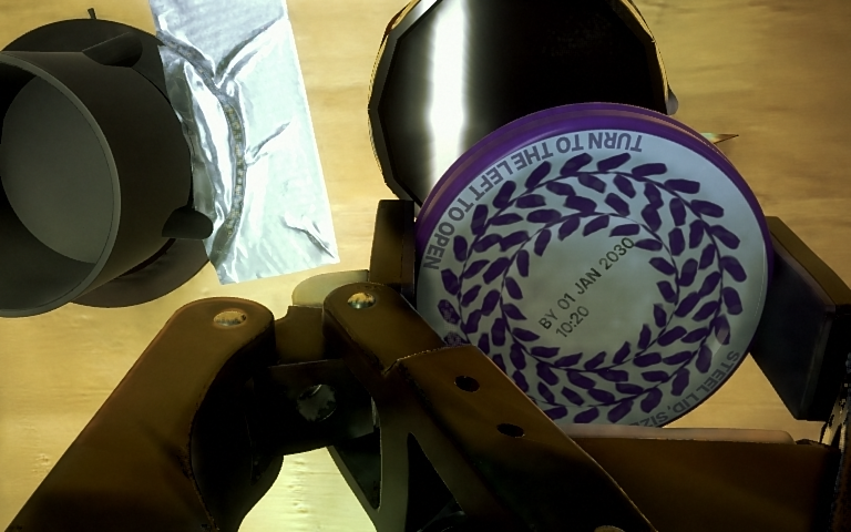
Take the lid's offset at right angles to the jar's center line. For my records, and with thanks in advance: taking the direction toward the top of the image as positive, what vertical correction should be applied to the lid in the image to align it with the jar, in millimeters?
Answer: +29.6 mm

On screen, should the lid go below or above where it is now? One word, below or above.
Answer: above

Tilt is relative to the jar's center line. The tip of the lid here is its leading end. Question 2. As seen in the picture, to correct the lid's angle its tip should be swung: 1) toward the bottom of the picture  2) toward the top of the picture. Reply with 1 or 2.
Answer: 1

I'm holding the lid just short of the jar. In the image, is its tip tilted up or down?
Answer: Up

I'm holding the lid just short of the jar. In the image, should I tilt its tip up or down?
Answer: Down

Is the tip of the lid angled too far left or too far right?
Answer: Too far left

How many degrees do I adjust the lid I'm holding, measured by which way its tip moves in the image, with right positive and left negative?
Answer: 6.0°

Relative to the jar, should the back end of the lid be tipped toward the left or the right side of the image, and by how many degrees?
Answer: Toward the left side, 6.0 degrees

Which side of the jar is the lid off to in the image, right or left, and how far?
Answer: Right, 12.9 mm

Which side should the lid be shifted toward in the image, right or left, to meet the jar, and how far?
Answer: Left, 12.9 mm

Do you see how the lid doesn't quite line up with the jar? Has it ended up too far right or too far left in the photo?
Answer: It's ended up too far right.
